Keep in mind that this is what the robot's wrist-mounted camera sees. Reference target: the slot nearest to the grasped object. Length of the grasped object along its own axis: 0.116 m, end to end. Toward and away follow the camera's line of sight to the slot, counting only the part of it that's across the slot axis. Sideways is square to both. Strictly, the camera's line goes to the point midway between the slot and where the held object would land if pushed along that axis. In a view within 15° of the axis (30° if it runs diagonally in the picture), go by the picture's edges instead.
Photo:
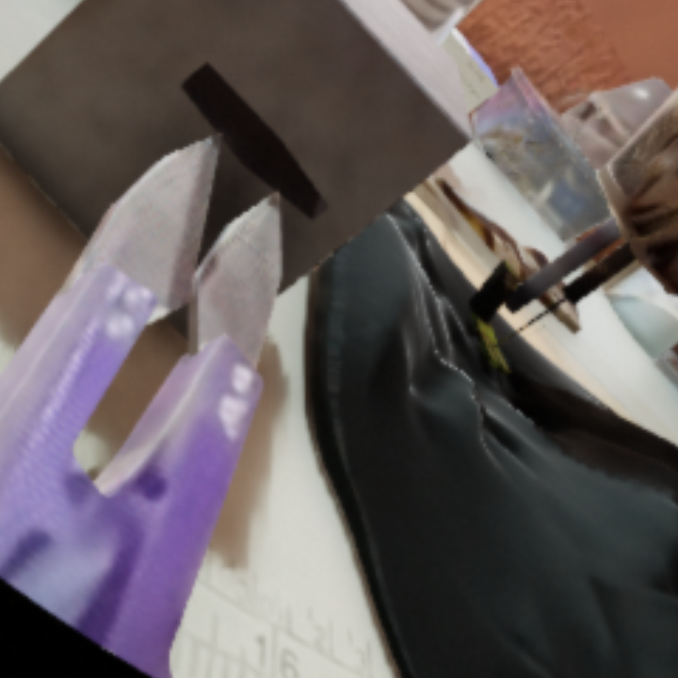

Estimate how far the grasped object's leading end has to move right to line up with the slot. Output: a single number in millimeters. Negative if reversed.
0

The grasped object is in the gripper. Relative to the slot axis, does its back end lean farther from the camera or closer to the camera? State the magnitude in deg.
14° farther

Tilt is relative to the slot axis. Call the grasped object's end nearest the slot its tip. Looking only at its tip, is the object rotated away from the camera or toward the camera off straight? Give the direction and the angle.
Toward the camera, 14°

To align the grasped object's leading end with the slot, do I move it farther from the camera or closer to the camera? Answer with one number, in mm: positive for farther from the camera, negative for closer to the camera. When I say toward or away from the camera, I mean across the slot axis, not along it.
0

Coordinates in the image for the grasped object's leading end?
(247, 163)

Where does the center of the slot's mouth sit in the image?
(255, 146)

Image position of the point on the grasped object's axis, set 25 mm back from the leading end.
(195, 266)

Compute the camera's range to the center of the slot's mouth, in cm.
14.8 cm

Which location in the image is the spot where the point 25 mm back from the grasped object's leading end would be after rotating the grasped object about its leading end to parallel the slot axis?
(213, 230)

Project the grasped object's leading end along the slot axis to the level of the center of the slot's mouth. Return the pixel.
(257, 144)
